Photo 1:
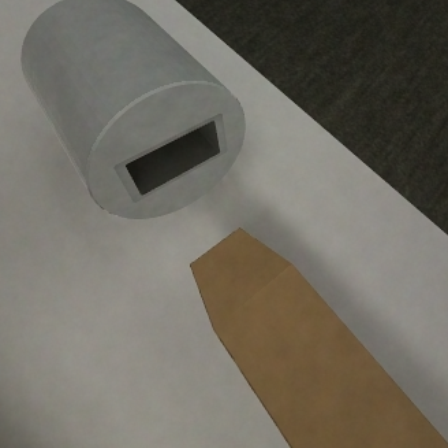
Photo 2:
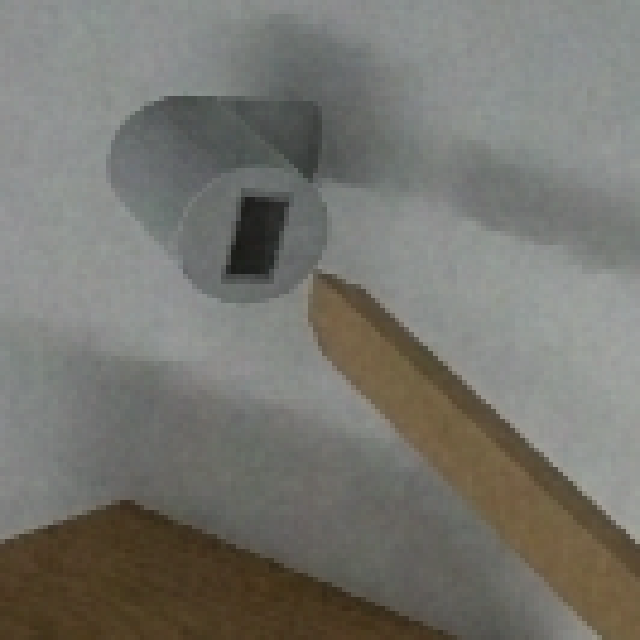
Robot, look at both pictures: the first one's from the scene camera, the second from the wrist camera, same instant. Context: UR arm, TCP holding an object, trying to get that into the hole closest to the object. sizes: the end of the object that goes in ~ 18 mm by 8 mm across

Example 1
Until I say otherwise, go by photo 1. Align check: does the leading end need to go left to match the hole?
No

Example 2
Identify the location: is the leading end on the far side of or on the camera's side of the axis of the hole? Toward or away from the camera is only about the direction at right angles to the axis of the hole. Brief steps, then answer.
Photo 1: leading end at [216, 247], hole at [177, 158]
Photo 2: leading end at [314, 293], hole at [257, 237]
Let g be the gap along the axis, d the offset away from photo 1's camera, and s the offset to the right in photo 1
s ≈ -5.1 mm
In photo 1 it looks 19.1 mm out along the axis: 0.76 g + 0.64 d + 0.03 s = 19.1
In photo 2 it looks 0.3 mm across the axis (right is positive): 0.77 d + 0.63 s = 0.3
Solving: g = 21.5 mm, d = 4.6 mm
So: Far side

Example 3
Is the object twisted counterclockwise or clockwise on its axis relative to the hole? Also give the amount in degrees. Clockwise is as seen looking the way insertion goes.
Counterclockwise, 5°

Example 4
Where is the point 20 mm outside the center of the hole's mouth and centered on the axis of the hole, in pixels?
[226, 218]

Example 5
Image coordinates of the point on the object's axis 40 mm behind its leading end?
[356, 432]

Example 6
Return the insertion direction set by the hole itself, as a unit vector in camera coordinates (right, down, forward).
[-0.63, -0.63, 0.46]

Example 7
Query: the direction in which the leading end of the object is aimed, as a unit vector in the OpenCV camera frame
[-0.63, -0.63, 0.45]

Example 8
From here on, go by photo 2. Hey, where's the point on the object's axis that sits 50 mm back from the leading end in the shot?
[421, 398]

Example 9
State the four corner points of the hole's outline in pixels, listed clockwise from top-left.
[243, 196], [288, 201], [270, 276], [226, 274]

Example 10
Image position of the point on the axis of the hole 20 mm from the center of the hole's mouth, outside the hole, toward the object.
[294, 275]

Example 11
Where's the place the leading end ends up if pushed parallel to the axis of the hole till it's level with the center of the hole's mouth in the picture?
[274, 254]

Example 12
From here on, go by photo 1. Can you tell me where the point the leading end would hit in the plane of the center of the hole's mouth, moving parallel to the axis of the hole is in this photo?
[167, 181]

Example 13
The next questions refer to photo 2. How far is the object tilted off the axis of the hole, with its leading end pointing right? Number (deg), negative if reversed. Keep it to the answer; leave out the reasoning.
-1

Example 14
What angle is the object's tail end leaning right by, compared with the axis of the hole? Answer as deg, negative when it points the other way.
1
